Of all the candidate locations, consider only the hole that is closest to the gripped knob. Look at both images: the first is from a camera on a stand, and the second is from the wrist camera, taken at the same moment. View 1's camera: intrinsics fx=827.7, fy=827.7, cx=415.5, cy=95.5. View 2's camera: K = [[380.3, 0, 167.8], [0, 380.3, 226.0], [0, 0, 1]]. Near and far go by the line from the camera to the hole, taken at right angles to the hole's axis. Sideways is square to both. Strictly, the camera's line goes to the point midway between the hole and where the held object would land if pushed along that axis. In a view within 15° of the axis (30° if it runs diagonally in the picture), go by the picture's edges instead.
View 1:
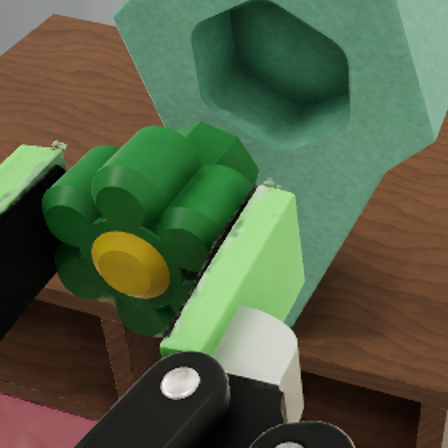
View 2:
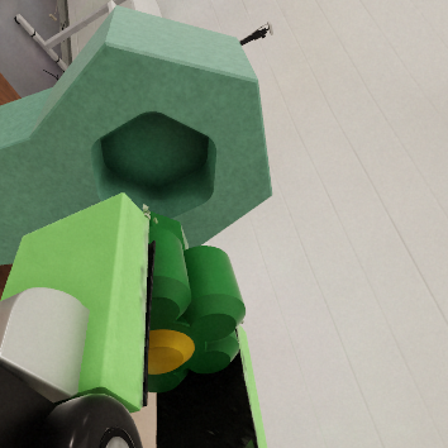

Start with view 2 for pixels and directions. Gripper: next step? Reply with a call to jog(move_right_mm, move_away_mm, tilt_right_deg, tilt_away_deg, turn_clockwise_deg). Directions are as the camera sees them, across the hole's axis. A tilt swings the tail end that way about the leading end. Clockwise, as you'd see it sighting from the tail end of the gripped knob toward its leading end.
jog(1.8, -0.5, -4, 3, 0)

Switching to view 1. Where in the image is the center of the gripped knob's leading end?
(212, 165)

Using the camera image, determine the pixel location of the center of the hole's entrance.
(271, 79)

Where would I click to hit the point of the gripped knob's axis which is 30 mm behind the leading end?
(136, 258)

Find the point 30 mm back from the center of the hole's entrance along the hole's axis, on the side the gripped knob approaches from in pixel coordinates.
(215, 156)

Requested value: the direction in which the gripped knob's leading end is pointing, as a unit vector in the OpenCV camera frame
[0.24, -0.48, 0.84]

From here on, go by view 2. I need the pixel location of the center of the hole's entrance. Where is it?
(154, 173)

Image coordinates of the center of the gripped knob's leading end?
(147, 243)

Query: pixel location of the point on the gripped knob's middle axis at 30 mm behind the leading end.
(156, 343)

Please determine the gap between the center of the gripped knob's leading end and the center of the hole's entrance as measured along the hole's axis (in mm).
30.9 mm

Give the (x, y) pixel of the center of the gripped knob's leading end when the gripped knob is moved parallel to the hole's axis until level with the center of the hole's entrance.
(148, 175)

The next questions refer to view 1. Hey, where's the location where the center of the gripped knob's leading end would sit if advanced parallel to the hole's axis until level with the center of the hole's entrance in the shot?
(269, 85)
